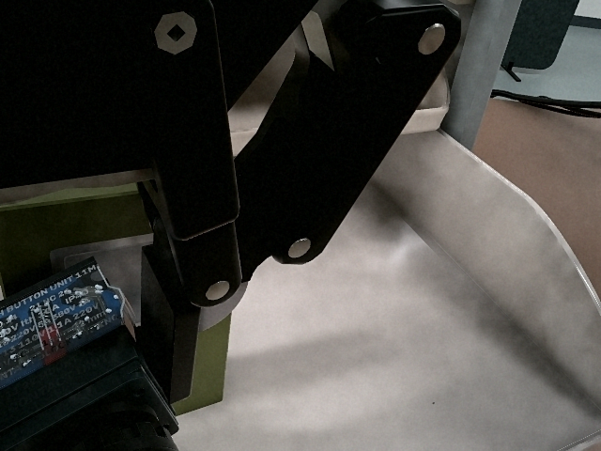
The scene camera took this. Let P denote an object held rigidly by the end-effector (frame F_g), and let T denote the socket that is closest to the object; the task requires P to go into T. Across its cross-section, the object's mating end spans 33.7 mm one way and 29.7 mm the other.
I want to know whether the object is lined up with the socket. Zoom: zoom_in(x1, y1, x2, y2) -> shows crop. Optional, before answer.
zoom_in(0, 91, 360, 451)
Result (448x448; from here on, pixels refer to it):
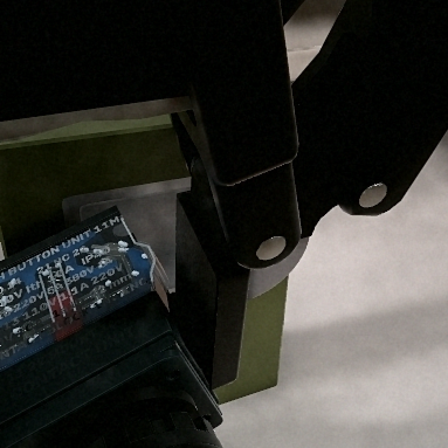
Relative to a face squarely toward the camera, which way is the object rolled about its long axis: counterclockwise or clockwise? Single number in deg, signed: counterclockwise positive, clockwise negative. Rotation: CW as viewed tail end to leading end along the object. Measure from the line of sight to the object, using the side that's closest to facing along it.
+12
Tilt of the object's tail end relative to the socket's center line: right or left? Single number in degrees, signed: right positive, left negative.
+5
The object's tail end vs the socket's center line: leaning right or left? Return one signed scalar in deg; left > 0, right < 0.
-5
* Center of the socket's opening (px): [166, 243]
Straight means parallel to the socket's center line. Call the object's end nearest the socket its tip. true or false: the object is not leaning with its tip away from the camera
true
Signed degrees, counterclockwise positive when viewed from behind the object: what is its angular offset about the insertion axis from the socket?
+19
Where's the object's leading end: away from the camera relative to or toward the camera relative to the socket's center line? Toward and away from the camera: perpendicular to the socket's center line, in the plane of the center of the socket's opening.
Toward
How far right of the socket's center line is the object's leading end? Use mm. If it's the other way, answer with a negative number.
-21.3
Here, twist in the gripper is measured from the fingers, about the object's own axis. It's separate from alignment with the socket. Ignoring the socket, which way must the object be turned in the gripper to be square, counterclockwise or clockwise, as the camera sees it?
It must be turned clockwise in the gripper.
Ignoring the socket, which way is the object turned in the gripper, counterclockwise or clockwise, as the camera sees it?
It's turned counterclockwise in the gripper.
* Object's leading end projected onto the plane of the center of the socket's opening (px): [67, 265]
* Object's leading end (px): [71, 282]
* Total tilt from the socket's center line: 5 degrees
